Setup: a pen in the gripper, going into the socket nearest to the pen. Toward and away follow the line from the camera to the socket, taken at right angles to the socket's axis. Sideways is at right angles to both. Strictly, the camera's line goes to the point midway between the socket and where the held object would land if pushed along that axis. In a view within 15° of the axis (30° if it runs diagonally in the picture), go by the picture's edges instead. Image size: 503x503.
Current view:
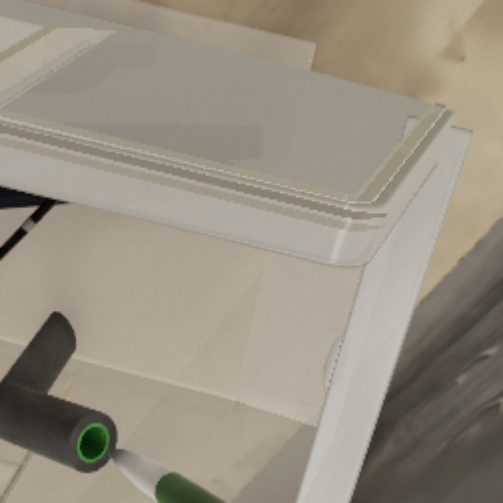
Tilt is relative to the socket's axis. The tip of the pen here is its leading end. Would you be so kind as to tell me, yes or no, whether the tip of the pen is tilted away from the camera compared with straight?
Yes

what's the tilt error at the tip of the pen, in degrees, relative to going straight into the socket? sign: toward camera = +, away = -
-11°

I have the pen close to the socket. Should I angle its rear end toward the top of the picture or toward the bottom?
Top

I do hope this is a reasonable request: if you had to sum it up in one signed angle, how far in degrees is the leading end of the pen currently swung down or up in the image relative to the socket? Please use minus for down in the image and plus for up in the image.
+6°

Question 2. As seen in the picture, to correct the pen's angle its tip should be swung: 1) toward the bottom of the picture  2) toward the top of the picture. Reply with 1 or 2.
1

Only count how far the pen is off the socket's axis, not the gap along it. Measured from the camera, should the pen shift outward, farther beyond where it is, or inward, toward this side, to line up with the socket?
Inward

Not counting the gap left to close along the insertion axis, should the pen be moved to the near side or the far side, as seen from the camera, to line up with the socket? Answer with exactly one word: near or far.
near

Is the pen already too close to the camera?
No
